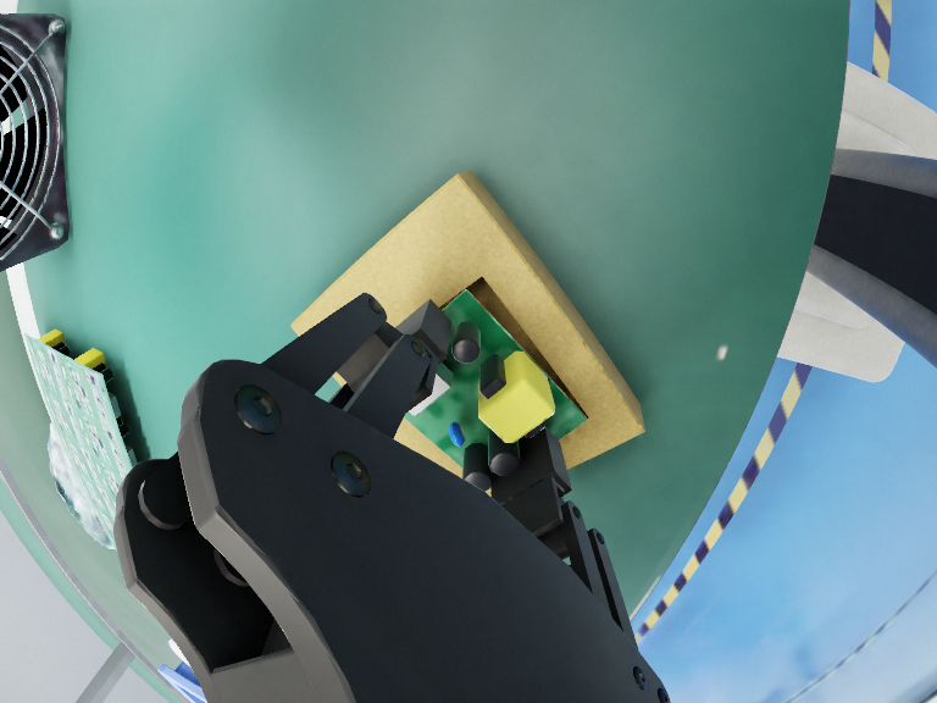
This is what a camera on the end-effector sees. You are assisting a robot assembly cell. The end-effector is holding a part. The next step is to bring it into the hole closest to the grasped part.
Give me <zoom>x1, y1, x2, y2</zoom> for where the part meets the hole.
<zoom>230, 180, 610, 560</zoom>
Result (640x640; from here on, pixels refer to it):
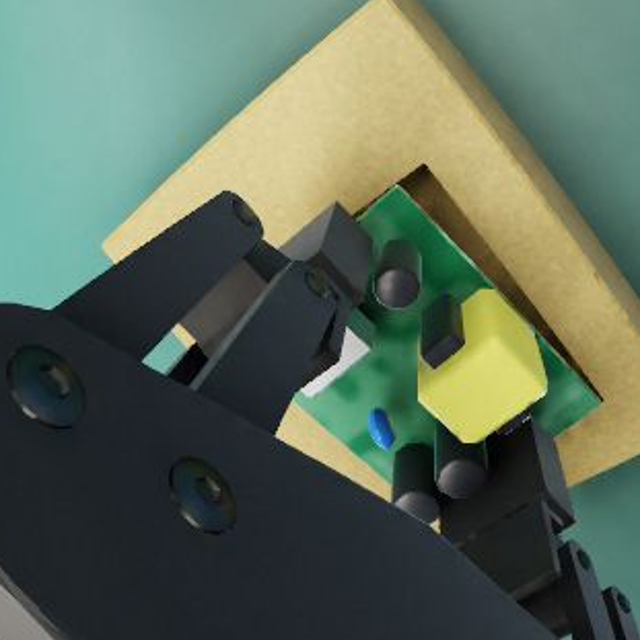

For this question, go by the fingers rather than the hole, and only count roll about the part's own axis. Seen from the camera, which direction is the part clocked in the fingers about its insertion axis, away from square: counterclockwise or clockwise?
counterclockwise

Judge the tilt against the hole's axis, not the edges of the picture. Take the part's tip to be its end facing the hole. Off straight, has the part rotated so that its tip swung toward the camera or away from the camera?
Away from the camera

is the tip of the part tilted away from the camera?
yes

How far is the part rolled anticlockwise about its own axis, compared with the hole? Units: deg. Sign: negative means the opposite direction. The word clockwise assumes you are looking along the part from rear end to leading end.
4

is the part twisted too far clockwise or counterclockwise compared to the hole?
counterclockwise

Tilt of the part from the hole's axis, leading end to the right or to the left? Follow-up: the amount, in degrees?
10 degrees left

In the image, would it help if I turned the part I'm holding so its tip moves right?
Yes
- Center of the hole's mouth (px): [428, 344]
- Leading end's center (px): [417, 370]
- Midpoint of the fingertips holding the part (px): [407, 370]
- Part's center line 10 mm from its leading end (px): [417, 405]
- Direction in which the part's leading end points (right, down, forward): [0.03, -0.41, 0.91]
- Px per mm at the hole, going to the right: 6.2
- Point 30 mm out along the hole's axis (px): [384, 456]
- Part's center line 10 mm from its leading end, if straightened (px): [403, 406]
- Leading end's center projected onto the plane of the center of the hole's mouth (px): [427, 346]
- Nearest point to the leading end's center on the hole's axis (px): [419, 367]
